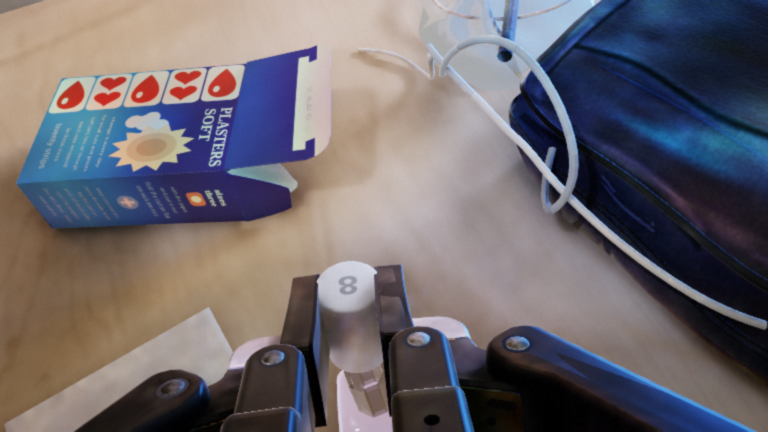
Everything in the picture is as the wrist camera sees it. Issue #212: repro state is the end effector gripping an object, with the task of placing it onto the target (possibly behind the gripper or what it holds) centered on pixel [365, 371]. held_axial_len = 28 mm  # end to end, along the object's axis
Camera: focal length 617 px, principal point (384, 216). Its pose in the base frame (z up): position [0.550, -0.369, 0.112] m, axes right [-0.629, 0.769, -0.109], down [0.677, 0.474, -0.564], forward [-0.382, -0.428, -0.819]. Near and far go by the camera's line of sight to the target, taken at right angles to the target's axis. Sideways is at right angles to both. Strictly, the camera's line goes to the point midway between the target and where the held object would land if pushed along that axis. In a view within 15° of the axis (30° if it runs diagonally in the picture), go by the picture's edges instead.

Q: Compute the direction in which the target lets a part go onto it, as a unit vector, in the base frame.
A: [0.00, 0.00, -1.00]
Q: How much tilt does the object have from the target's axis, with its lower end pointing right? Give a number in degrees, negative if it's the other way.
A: -5.6
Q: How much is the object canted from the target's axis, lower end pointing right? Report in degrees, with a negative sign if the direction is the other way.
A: -5.6
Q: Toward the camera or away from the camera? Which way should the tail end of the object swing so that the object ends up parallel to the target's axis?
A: Toward
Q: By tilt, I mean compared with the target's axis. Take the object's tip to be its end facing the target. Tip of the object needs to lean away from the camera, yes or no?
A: Yes
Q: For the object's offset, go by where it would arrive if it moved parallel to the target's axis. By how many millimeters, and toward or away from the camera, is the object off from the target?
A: 1 mm away from the camera.
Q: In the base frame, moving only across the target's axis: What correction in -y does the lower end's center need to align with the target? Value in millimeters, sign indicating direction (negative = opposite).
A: -1
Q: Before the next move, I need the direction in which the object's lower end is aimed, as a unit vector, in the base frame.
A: [0.17, 0.09, -0.98]
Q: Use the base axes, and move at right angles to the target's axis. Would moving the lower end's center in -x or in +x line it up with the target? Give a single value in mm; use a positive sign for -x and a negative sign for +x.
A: -1
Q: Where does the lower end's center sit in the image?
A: (358, 346)
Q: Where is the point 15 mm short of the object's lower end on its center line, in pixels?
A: (353, 314)
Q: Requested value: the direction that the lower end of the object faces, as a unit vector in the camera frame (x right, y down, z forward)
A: [0.07, 0.71, 0.70]
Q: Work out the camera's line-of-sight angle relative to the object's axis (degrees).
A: 34.2
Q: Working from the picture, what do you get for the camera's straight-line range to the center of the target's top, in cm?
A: 19.5 cm
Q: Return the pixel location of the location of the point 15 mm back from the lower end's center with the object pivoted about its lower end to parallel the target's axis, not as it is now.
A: (350, 324)
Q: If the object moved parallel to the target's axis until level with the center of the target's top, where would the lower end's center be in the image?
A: (366, 366)
